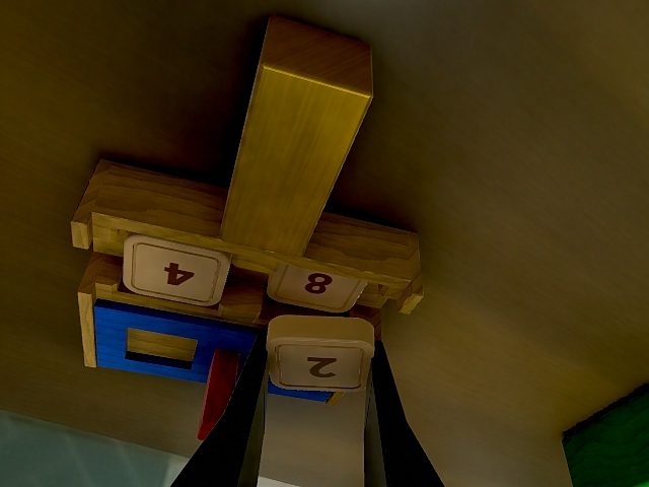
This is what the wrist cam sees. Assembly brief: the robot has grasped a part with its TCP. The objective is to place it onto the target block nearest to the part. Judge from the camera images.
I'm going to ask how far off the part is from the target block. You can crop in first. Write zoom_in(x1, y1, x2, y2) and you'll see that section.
zoom_in(190, 210, 400, 420)
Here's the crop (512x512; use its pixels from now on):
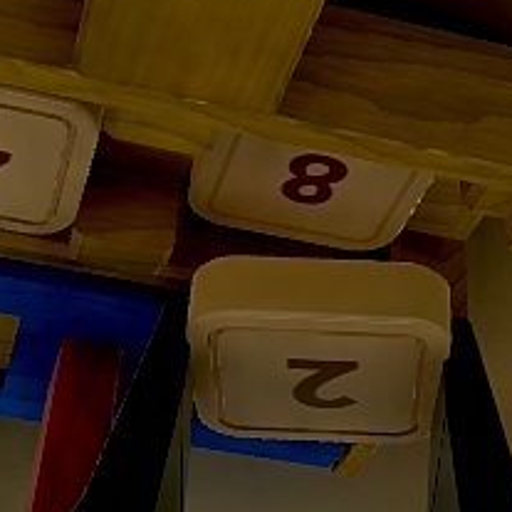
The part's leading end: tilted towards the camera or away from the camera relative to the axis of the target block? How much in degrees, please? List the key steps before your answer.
Leading end at (321, 325)
10 mm back along its center line: (316, 405)
If it were straight, that would be at (317, 407)
The difference has a component of 1.3 px towards the camera
At about 4.1 px/mm, that's 1.3 / 4.1 = 0.3 mm
Its rear end leans asin(0.3 / 10) = 2° that way, so its leading end points away from the camera
Final answer: Away, 2 degrees
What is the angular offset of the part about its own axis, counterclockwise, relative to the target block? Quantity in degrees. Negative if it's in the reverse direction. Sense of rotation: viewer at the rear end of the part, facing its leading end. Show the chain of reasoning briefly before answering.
Across its leading end, its midline runs from (198, 320) to (444, 330)
Matched to the target block, that would run from (201, 302) to (436, 348)
So it's rolled about 16° counterclockwise
Final answer: 16
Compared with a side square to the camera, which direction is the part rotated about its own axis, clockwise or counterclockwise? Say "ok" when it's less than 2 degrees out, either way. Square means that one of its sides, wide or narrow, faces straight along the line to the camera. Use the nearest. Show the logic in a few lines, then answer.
Across its leading end, its midline runs from (198, 320) to (444, 330)
Square to the camera, that would run from (198, 318) to (443, 332)
So it's rolled about 1° counterclockwise
Final answer: ok
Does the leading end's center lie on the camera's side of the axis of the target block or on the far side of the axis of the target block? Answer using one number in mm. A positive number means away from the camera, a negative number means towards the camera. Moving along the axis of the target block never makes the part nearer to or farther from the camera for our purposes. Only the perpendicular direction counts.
0.2
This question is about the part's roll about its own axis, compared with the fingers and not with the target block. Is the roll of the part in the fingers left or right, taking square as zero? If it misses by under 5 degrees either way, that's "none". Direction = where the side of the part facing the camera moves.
none
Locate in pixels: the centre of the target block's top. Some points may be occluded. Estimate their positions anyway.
(314, 181)
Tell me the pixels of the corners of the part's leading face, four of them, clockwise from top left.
(189, 250), (454, 261), (435, 390), (206, 380)
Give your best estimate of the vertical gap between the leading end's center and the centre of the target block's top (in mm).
19.8 mm
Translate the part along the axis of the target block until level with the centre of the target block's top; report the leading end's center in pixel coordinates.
(327, 183)
